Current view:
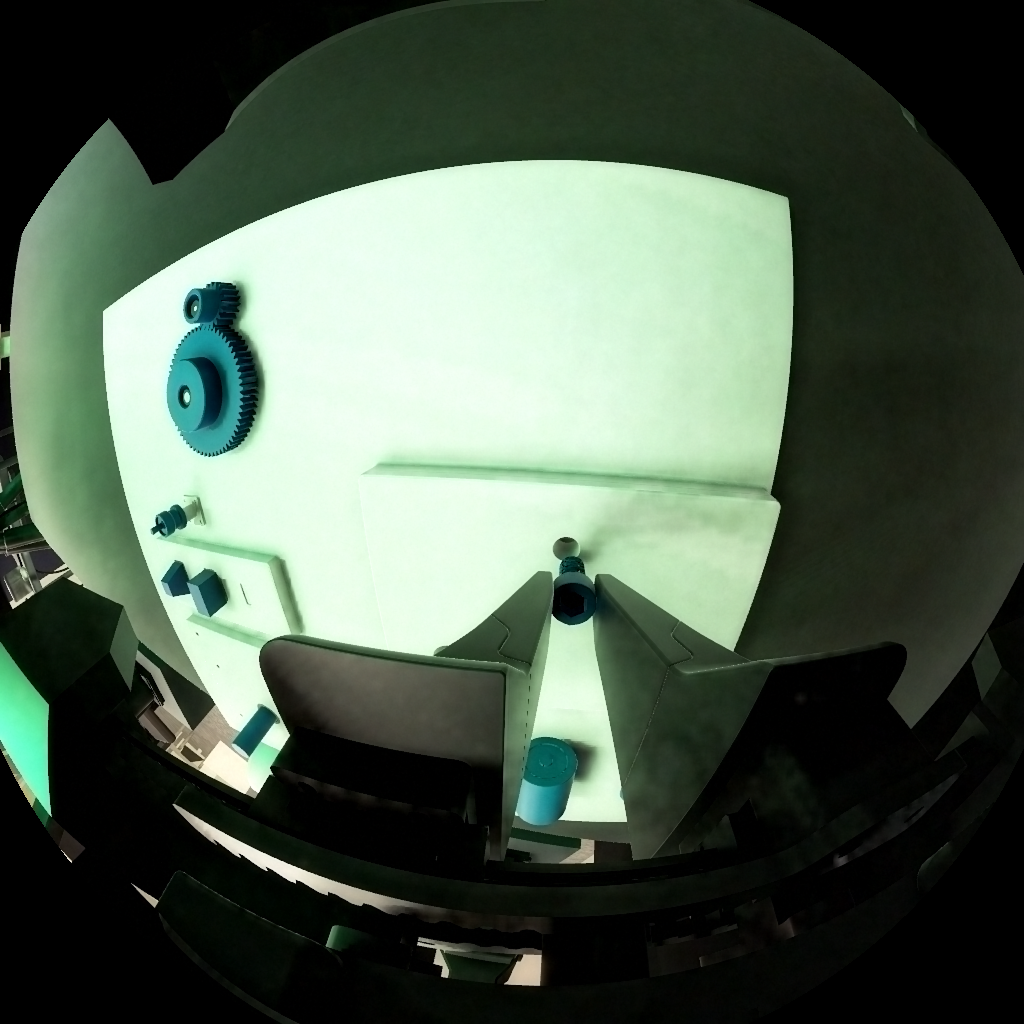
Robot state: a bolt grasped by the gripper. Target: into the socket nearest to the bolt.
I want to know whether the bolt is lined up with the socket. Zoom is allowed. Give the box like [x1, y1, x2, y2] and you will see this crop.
[500, 530, 630, 660]
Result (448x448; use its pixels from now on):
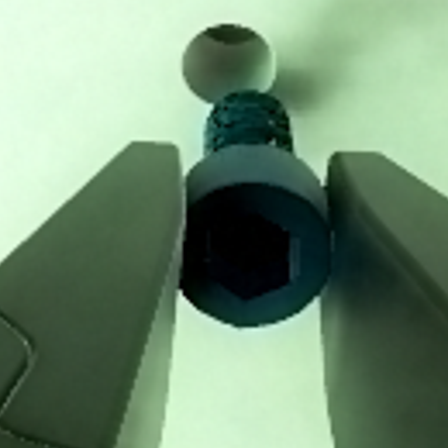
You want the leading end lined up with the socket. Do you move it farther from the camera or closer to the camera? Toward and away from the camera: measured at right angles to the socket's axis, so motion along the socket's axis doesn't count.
Closer
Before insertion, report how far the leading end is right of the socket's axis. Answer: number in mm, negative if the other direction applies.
2
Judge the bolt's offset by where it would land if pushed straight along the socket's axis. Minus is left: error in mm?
2 mm
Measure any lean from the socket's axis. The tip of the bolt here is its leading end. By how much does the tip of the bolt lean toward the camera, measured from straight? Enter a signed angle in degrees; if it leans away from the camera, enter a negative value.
-9°
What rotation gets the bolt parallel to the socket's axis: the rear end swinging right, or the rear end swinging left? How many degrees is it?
Left, 1 deg
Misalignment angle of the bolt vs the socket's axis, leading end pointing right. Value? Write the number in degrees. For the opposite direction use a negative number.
-1
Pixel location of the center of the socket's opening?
(228,67)
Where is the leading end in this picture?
(248,127)
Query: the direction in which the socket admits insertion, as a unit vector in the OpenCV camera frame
[0.15, -0.38, 0.91]
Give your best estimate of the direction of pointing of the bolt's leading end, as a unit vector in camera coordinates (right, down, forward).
[0.14, -0.23, 0.96]
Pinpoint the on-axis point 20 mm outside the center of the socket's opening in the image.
(222,176)
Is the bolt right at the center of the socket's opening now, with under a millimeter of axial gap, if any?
No
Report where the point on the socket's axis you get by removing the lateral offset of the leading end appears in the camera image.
(227,87)
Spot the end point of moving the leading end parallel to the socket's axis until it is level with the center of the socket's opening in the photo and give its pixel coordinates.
(248,106)
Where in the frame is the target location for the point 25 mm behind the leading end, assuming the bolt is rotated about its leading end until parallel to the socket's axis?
(242,283)
